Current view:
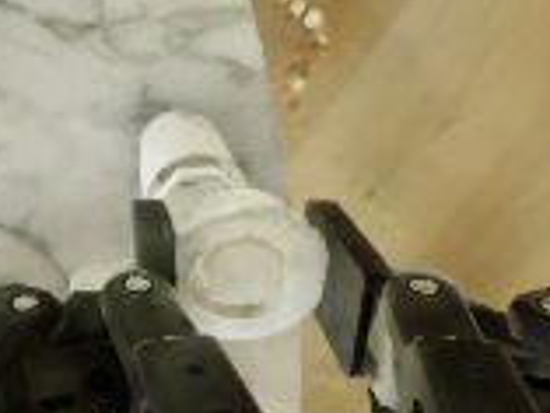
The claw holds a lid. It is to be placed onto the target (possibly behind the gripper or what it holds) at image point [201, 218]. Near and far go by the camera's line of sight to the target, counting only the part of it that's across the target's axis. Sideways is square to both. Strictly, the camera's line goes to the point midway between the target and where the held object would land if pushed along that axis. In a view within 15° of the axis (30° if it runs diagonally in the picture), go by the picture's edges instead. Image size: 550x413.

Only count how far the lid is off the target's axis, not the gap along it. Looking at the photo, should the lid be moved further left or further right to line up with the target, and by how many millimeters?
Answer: Further left, 5.6 mm
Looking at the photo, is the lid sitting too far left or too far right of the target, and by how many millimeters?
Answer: Too far right, 5.6 mm
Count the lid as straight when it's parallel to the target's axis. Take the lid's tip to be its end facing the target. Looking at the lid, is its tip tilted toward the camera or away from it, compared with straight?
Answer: toward
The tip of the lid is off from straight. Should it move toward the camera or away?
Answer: away
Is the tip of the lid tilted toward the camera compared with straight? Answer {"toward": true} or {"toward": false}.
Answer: {"toward": true}
